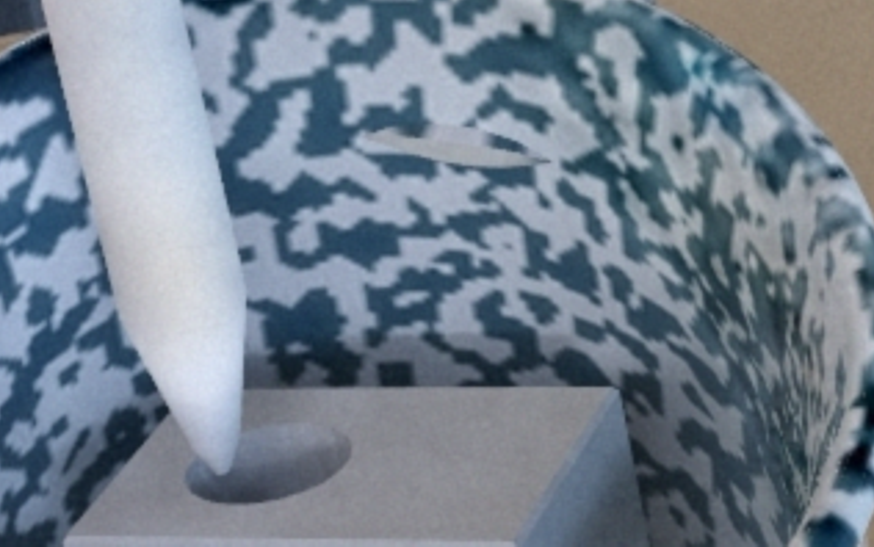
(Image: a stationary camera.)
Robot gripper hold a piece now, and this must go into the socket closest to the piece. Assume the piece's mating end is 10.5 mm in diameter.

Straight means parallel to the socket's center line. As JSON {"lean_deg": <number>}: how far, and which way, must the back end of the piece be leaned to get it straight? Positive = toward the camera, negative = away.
{"lean_deg": -6}
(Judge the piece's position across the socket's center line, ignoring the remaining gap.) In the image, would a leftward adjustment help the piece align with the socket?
No
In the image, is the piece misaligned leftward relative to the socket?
Yes
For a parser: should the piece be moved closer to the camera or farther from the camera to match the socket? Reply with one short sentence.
It should be moved farther from the camera.
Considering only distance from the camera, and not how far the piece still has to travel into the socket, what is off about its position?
It is too close to the camera
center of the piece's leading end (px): (222, 470)
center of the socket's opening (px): (268, 463)
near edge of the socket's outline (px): (277, 500)
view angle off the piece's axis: 59 degrees
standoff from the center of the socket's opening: 0.0011 m
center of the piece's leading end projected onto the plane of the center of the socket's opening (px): (225, 481)
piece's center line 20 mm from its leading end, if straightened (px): (172, 251)
